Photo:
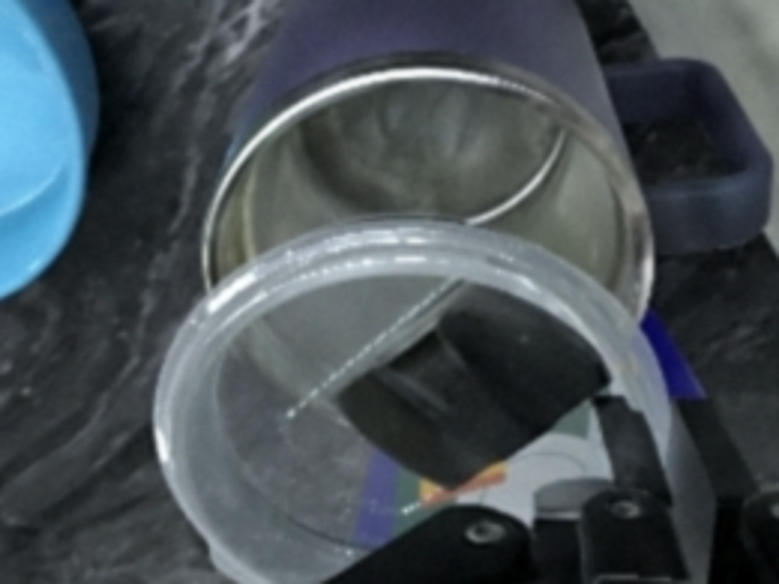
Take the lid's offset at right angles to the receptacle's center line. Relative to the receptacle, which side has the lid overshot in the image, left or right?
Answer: Left
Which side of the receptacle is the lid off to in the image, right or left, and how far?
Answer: Left, 1.6 mm
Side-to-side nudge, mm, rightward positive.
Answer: 1.6 mm
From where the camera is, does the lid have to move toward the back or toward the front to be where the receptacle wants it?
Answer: front
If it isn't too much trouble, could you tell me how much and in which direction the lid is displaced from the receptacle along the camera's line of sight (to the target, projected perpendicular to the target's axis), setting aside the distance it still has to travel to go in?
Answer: 8.8 mm away from the camera
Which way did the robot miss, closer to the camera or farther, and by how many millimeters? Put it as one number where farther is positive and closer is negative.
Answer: +8.8 mm
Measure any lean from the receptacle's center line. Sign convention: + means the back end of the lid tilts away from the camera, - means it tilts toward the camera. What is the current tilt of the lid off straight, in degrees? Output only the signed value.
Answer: -2
